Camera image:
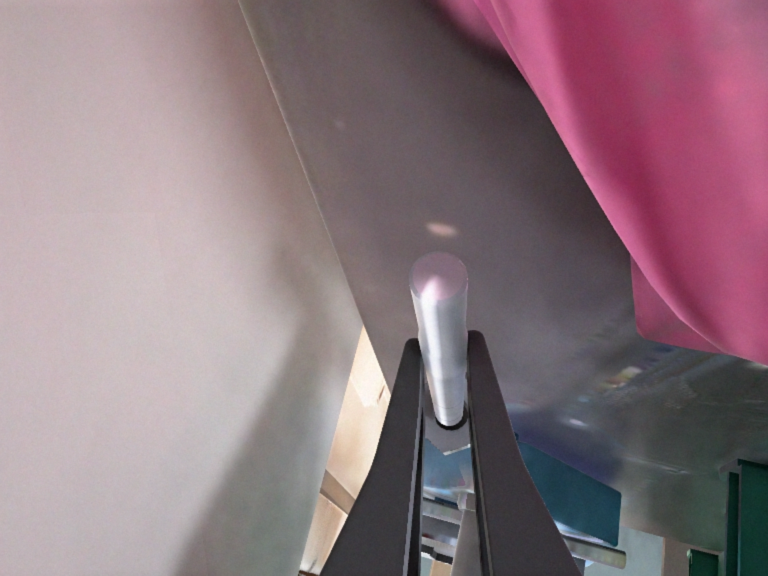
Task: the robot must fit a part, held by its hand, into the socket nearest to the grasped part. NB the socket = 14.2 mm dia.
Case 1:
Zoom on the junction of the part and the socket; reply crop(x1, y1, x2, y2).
crop(390, 370, 490, 470)
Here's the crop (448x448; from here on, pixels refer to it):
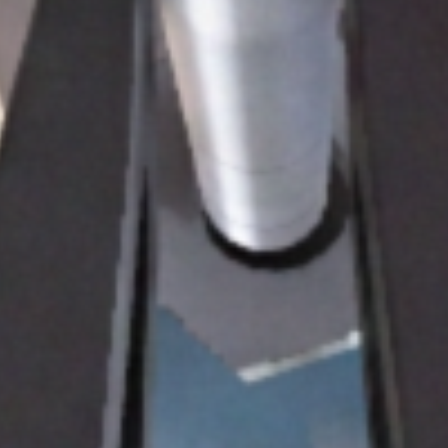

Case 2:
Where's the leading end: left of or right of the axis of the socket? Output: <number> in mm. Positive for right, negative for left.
-1

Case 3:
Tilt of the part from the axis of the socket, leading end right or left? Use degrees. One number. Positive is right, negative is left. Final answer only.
-1

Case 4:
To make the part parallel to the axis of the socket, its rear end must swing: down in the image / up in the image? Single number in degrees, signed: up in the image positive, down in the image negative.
-4

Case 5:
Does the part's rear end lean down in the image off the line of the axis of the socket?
No
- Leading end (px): (264, 187)
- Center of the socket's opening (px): (271, 188)
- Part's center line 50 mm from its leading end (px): (254, 70)
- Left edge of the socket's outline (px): (189, 189)
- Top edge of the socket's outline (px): (268, 106)
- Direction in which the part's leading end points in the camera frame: [0.12, 0.36, 0.92]
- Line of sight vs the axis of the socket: 5°
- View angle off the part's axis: 9°

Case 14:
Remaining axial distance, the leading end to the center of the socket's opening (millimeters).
Hard to tell from nearly end-on: roughly 0 to 18 mm. A look from the side would help.
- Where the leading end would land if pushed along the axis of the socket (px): (265, 189)
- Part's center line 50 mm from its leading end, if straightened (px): (243, 118)
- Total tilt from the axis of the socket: 4°
